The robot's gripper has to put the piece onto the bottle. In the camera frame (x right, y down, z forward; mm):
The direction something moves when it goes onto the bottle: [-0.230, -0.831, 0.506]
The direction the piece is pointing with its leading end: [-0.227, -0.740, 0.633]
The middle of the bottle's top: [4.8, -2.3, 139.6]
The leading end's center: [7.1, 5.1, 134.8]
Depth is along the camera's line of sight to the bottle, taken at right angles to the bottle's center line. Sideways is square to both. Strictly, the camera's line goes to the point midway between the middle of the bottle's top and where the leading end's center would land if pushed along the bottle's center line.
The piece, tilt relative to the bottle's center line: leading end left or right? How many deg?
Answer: 1.7 deg left
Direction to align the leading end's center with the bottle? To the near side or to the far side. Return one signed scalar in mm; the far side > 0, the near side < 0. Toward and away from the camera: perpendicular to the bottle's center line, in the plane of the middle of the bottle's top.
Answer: 0.2
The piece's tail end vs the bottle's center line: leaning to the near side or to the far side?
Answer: near side
